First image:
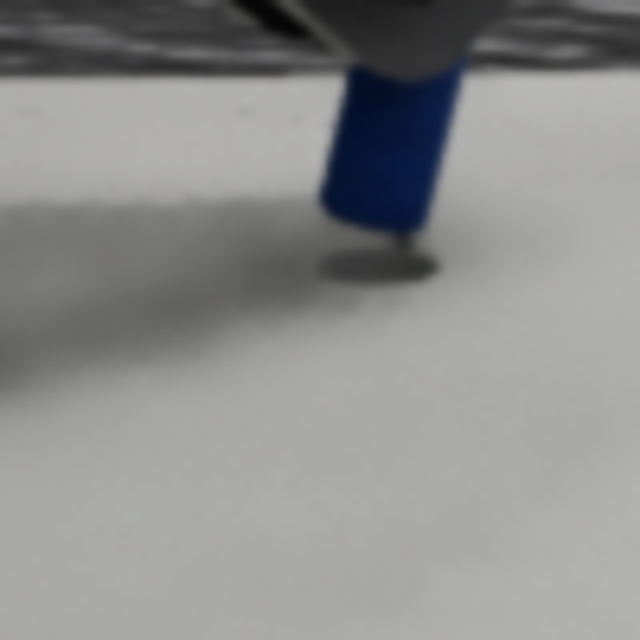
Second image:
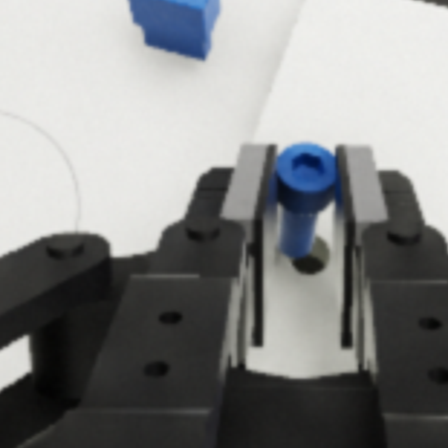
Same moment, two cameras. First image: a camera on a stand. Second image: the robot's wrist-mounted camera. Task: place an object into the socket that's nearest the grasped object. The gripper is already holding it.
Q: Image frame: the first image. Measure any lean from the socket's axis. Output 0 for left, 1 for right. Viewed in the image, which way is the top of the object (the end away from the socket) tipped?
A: 1

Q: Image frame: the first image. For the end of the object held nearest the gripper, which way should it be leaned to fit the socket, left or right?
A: left

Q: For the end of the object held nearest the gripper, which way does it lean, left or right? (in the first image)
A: right

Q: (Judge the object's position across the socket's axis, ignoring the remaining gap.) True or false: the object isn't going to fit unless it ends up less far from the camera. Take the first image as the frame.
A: True

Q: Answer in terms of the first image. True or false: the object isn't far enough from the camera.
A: False
